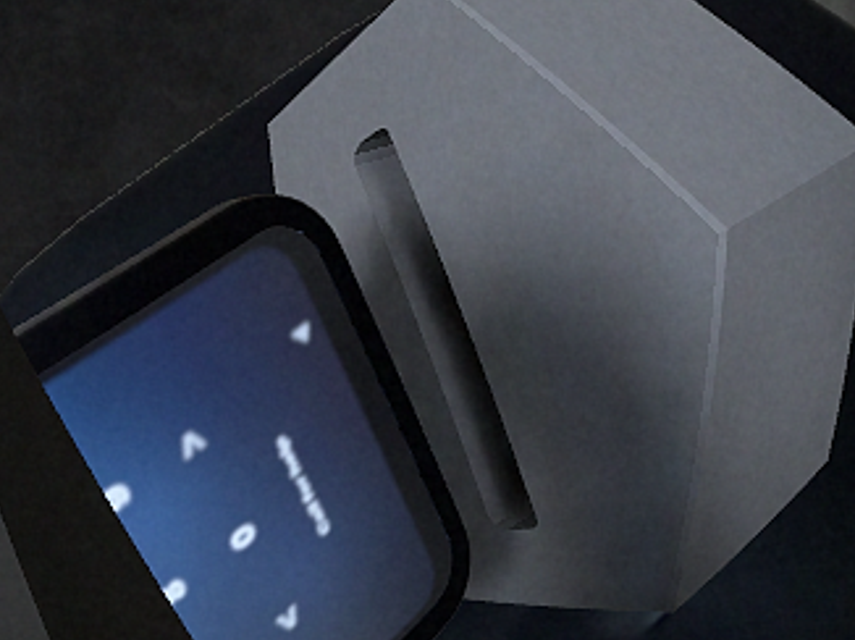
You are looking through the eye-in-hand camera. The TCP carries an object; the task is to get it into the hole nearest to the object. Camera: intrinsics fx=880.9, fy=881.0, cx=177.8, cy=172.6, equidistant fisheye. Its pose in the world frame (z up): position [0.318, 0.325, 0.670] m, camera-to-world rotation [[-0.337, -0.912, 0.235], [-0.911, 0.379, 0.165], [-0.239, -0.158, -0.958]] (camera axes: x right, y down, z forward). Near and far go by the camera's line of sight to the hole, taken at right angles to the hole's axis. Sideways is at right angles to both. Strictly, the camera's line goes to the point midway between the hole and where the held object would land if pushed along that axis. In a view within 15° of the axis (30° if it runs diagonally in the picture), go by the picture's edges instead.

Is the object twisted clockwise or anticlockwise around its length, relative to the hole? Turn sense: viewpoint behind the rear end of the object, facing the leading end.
clockwise

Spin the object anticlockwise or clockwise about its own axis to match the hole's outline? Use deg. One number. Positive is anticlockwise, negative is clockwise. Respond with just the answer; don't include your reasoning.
+15

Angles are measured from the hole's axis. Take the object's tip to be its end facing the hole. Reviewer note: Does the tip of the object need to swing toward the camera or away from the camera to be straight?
The tip needs to swing 2° toward the camera.

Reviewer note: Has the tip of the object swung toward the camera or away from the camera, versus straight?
The tip has swung 2° away from the camera.

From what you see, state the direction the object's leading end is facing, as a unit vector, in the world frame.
[0.25, -0.77, -0.58]

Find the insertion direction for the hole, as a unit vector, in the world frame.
[0.00, -0.83, -0.56]

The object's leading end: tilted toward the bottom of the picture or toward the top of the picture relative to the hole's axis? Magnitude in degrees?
15° up

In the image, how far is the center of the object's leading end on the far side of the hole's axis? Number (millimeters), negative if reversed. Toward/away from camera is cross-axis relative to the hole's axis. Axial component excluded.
-20.7

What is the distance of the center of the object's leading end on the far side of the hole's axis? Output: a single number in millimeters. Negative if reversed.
-20.7

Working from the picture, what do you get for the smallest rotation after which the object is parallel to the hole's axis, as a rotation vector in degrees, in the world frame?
[-3, 8, -12]
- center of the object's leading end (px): (392, 393)
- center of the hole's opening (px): (445, 334)
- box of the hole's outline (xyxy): [349, 123, 540, 530]
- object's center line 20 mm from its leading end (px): (306, 467)
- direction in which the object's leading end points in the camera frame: [0.76, -0.43, 0.49]
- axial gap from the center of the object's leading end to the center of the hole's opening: 29.8 mm
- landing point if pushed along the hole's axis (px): (519, 333)
